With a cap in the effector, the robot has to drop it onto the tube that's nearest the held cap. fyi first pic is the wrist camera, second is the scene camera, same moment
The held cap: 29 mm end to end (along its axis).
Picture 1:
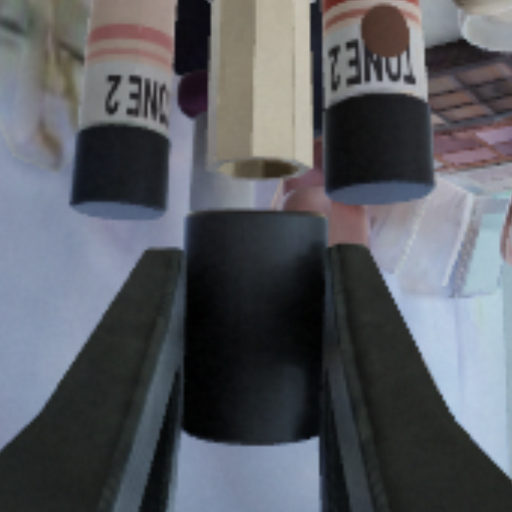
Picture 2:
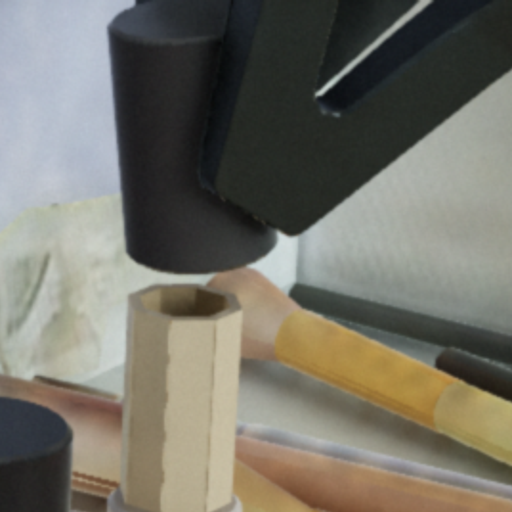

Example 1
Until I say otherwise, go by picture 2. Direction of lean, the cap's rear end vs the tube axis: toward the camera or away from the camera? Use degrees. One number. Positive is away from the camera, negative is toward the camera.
-3
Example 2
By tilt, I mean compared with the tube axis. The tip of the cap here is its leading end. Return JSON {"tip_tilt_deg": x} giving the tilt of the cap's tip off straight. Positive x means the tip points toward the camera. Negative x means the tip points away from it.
{"tip_tilt_deg": -3}
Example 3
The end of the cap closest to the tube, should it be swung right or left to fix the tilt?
It should be swung left.
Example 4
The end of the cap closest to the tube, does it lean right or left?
It leans right.
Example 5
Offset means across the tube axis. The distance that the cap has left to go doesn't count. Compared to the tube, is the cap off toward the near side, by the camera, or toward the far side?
Toward the far side, 1.2 mm.
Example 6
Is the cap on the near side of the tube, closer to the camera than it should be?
No
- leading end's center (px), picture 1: (256, 213)
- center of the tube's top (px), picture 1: (259, 169)
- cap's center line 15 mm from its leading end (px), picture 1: (254, 327)
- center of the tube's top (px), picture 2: (185, 301)
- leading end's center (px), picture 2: (202, 248)
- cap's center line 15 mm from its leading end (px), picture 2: (193, 130)
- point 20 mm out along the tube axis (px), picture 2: (193, 142)
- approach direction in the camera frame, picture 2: [-0.05, 0.94, 0.34]
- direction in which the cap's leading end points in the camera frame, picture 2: [0.07, 0.92, 0.39]
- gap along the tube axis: 6.5 mm
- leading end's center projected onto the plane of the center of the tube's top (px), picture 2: (199, 299)
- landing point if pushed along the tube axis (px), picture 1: (257, 165)
